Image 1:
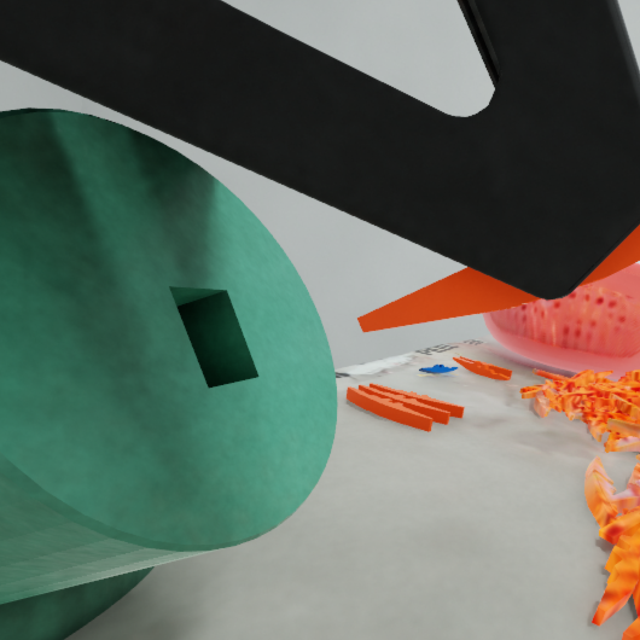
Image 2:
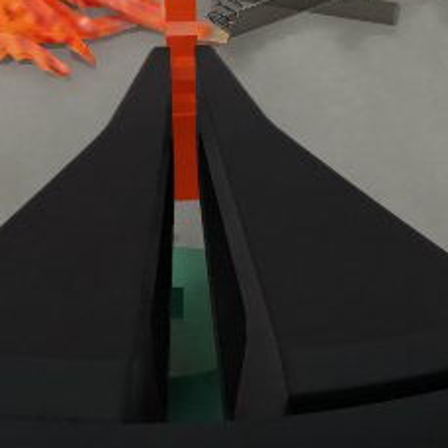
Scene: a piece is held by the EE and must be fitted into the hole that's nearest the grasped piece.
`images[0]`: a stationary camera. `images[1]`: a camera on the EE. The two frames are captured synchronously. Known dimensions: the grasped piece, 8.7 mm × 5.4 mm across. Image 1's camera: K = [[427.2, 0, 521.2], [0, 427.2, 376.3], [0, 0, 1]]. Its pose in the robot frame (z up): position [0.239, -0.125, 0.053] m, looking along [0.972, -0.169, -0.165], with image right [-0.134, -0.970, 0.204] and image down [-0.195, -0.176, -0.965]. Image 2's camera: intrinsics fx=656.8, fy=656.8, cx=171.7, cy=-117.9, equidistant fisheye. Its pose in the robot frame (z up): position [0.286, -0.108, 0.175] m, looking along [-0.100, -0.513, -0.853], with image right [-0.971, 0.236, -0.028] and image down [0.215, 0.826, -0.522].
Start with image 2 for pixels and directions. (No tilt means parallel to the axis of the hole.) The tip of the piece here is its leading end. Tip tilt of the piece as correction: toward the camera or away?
As correction, the tip should be tilted 6° toward the camera.
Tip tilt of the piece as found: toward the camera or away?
As found, the tip is tilted 6° away from the camera.
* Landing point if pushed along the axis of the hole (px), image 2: [189, 290]
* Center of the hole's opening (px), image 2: [161, 302]
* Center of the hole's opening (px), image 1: [218, 335]
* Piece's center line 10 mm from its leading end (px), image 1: [459, 287]
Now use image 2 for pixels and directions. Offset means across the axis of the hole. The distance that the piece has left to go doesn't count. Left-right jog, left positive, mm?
5.4 mm
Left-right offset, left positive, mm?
-5.4 mm
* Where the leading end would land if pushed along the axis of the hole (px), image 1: [196, 378]
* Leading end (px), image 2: [186, 198]
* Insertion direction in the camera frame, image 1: [-0.96, 0.26, 0.11]
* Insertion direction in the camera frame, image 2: [0.03, 1.00, -0.06]
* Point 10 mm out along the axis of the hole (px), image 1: [293, 312]
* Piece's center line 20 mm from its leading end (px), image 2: [183, 102]
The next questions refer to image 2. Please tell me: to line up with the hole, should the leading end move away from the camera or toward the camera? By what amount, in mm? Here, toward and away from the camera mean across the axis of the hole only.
4.4 mm toward
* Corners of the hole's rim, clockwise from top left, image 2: [141, 287], [183, 286], [183, 318], [137, 318]
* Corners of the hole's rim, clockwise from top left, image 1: [168, 286], [226, 290], [259, 376], [208, 388]
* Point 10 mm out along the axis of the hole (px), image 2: [159, 259]
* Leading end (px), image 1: [372, 325]
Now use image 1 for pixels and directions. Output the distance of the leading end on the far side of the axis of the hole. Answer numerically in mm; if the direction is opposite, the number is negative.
-5.8
